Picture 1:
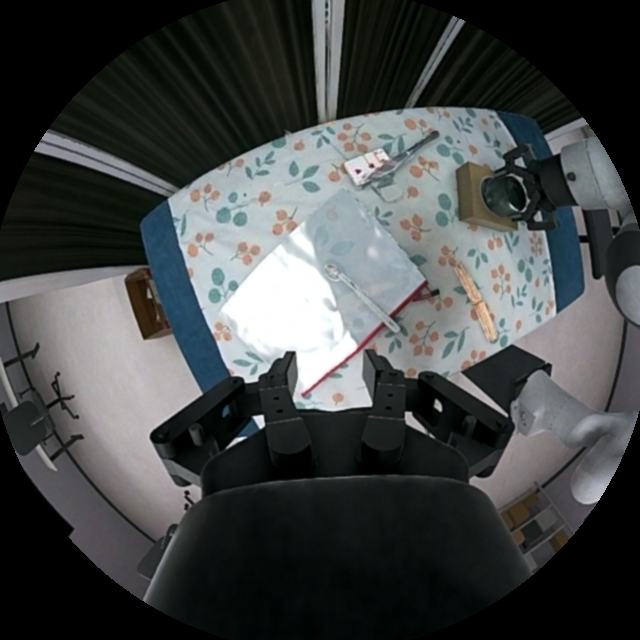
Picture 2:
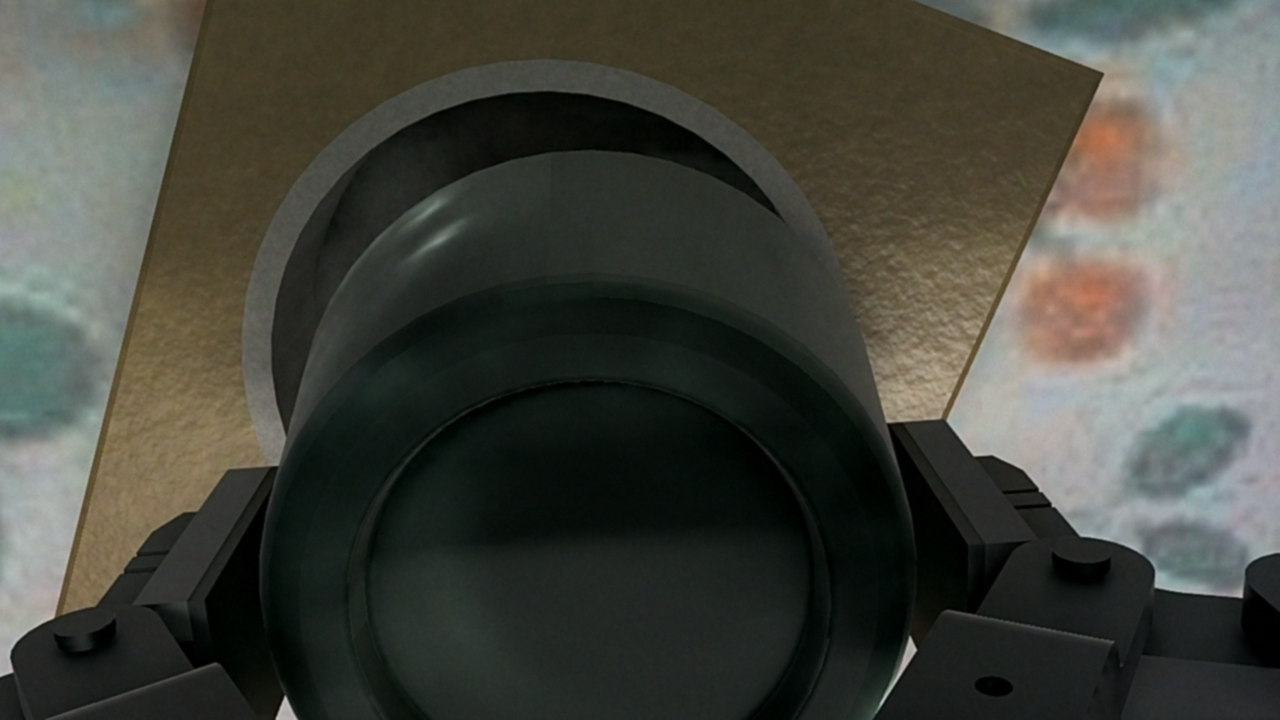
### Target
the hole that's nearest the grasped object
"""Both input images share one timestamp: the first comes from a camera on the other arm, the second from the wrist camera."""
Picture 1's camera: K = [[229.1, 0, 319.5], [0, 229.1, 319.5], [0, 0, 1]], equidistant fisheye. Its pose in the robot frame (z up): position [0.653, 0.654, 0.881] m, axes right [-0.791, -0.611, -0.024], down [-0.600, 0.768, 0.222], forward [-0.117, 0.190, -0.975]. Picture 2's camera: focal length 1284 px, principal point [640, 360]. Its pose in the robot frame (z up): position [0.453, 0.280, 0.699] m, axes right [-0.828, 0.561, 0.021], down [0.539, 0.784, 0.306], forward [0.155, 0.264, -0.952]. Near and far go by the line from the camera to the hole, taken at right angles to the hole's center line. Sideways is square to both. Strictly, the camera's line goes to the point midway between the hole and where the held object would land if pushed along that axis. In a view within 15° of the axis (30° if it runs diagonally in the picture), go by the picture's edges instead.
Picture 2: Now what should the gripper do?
Shift the grasped object 6 mm left and 5 mm to the near side. Then push it straight in.
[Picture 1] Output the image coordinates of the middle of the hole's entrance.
[495, 196]
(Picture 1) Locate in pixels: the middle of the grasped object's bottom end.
[498, 198]
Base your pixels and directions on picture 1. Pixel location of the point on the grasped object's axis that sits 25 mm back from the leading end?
[507, 195]
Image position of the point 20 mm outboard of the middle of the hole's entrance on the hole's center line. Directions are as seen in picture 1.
[502, 193]
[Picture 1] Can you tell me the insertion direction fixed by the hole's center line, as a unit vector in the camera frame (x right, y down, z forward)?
[0.02, -0.22, 0.97]
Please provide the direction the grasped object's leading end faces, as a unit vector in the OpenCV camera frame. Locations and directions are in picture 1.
[-0.01, -0.23, 0.97]
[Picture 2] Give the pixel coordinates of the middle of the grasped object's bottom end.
[590, 439]
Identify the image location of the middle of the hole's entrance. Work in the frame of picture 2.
[549, 371]
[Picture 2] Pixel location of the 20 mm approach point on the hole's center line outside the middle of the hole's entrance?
[542, 421]
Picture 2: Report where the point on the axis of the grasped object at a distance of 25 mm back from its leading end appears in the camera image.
[591, 511]
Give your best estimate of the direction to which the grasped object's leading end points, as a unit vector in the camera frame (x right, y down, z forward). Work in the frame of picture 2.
[-0.04, -0.28, 0.96]
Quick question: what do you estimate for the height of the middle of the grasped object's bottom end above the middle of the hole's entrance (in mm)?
12
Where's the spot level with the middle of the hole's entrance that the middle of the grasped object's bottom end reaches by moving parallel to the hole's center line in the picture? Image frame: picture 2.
[592, 409]
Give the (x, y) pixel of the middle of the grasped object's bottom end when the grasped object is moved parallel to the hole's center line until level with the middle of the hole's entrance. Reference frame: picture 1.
[495, 199]
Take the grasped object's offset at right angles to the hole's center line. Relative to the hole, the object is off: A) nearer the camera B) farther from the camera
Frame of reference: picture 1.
A
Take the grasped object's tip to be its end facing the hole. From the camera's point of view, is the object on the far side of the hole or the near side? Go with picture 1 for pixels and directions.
The near side
